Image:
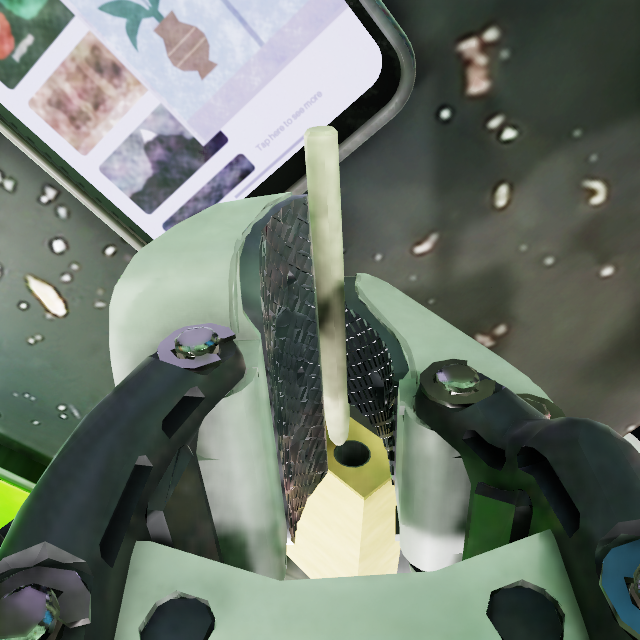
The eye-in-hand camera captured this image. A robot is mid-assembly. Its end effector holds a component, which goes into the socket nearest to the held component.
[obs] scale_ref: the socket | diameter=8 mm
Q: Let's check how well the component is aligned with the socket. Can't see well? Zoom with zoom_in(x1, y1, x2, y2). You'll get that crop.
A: zoom_in(260, 300, 430, 470)
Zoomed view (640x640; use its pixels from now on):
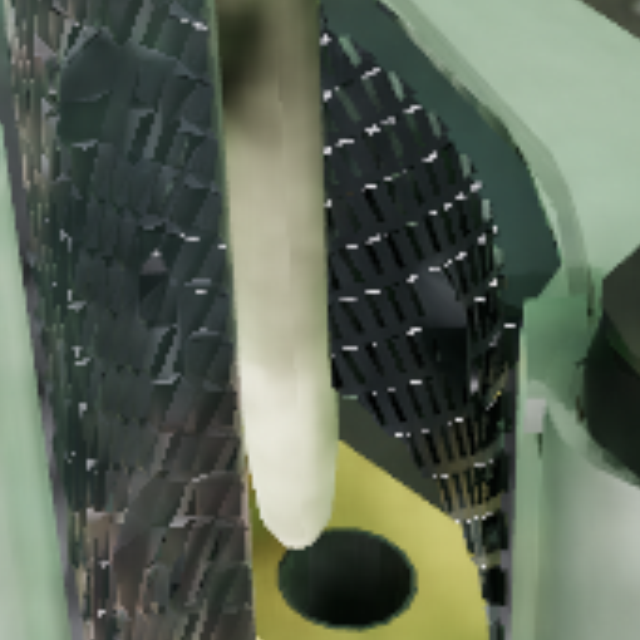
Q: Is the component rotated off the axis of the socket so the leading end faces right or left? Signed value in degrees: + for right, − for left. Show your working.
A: Leading end at (297, 537)
30 mm back along its center line: (272, 129)
If it were straight, that would be at (317, 141)
The difference has a component of 46.0 px left
At about 18.08 px/mm, that's 46.0 / 18.08 = 2.5 mm
Its rear end leans asin(2.5 / 30) = 5° that way, so its leading end points right
Final answer: 5
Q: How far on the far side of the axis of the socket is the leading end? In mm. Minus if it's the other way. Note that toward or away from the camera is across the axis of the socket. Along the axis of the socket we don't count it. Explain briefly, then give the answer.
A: Leading end at (297, 537), socket at (346, 578)
Gap along the axis ≈ 1.9 mm
Pushed straight in, it lands at (296, 559)
Its miss has a component of 15.3 px farther from the camera
Scale that way ≈ 11.62 px/mm
Offset = 15.3 / 11.62 = 1.3 mm
Final answer: 1.3
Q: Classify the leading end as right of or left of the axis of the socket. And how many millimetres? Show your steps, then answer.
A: Leading end at (297, 537), socket at (346, 578)
Gap along the axis ≈ 1.9 mm
Pushed straight in, it lands at (296, 559)
Its miss has a component of 51.0 px left
Scale that way ≈ 16.02 px/mm
Offset = 51.0 / 16.02 = 3.2 mm
Final answer: left, 3.2 mm
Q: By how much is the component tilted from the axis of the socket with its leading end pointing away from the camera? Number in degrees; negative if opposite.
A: -2
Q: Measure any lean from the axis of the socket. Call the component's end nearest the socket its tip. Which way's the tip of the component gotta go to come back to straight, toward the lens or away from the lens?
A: Away
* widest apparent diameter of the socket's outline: 129 px
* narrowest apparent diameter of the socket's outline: 94 px
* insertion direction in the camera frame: [-0.02, 0.84, 0.54]
